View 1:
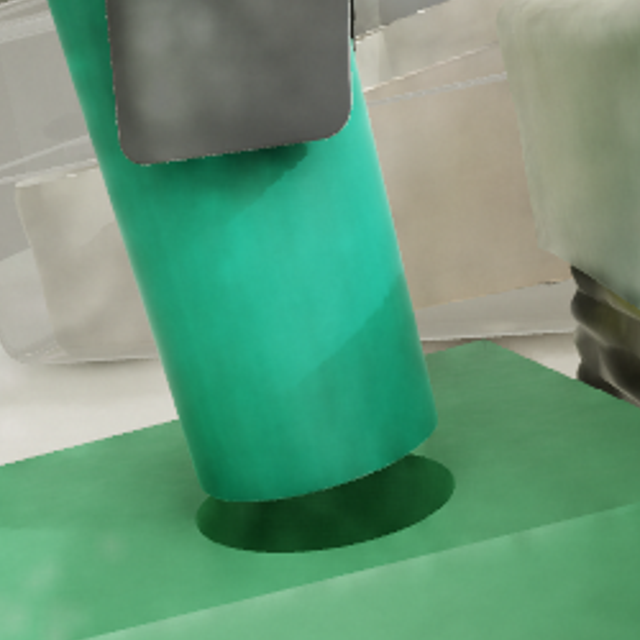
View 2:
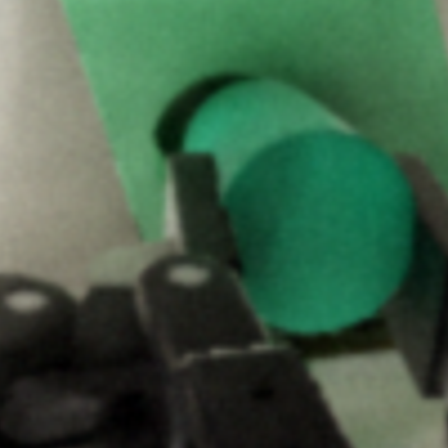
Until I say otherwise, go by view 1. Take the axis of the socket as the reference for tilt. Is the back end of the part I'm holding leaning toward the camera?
No.
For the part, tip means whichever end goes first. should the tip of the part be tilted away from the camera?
yes
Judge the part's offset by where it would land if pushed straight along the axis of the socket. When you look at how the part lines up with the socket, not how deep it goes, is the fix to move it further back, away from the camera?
No
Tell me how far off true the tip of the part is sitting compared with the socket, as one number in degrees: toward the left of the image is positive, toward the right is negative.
-7°
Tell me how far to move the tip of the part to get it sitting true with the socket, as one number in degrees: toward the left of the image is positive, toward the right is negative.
7°
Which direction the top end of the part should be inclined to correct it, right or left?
It should be inclined to the right.
